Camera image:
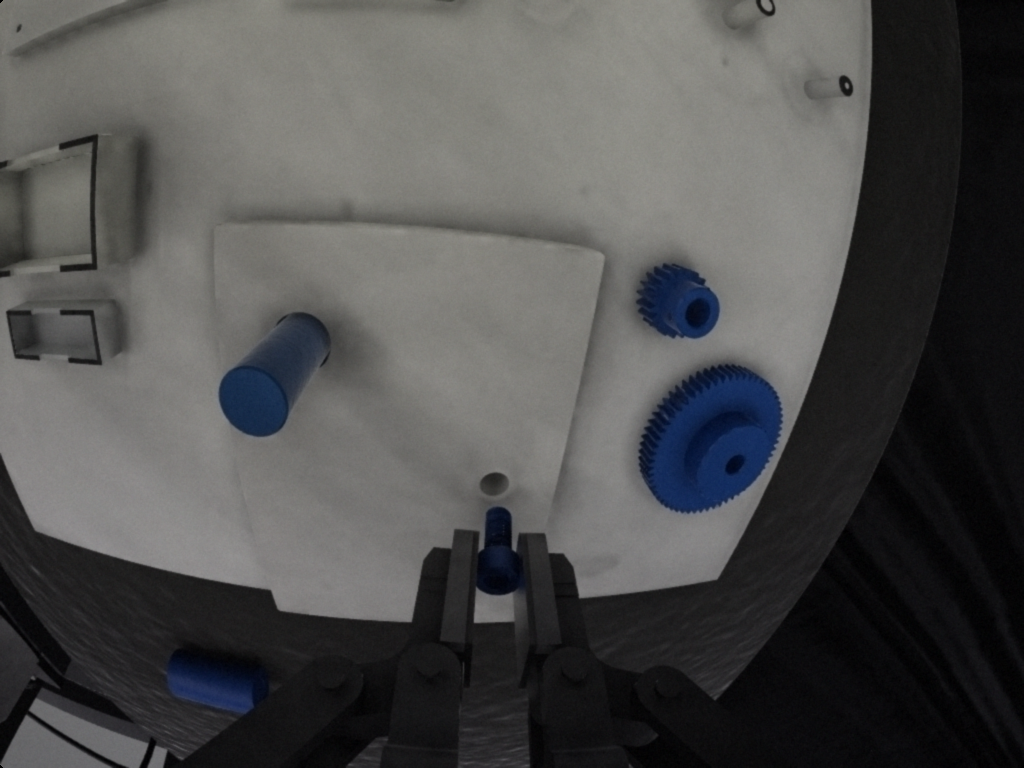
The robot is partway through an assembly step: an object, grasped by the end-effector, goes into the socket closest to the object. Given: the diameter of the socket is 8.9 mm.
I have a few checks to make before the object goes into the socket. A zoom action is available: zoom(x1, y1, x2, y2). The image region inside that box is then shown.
zoom(430, 440, 610, 620)
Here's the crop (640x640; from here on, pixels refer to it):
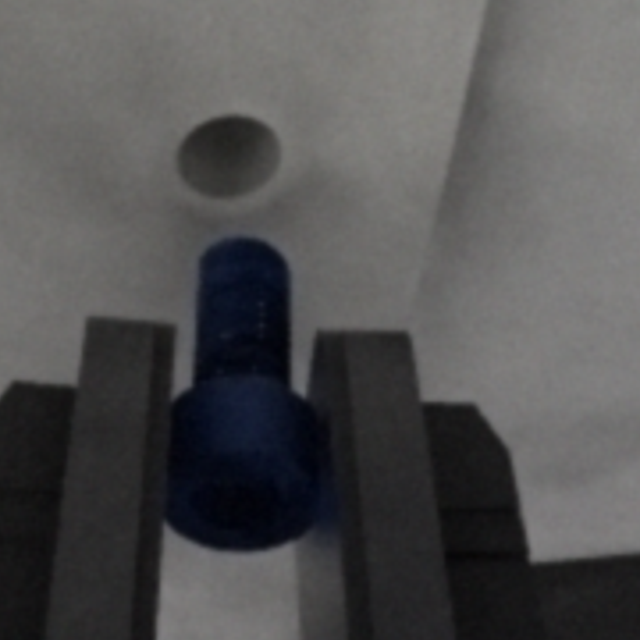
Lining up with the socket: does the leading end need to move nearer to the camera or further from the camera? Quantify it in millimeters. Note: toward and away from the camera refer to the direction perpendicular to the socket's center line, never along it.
5 mm nearer
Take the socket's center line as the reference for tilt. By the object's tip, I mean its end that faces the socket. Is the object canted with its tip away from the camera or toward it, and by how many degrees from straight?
Tip away from the camera, 2°
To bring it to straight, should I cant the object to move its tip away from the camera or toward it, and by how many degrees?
Tip toward the camera, 2°
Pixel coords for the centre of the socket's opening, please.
(229, 158)
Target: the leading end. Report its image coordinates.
(244, 268)
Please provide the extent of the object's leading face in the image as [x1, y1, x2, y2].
[198, 234, 290, 302]
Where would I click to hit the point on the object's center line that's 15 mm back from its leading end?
(241, 393)
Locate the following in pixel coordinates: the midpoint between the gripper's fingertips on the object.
(237, 471)
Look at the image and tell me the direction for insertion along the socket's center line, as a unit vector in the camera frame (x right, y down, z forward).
[-0.15, -0.41, 0.90]
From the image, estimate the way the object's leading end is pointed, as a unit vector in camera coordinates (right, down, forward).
[-0.01, -0.41, 0.91]
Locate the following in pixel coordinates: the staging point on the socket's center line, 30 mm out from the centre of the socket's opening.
(280, 403)
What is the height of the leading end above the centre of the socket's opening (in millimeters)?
9
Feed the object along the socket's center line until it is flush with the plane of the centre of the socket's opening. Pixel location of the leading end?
(231, 201)
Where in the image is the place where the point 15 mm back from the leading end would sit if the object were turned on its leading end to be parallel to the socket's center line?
(269, 393)
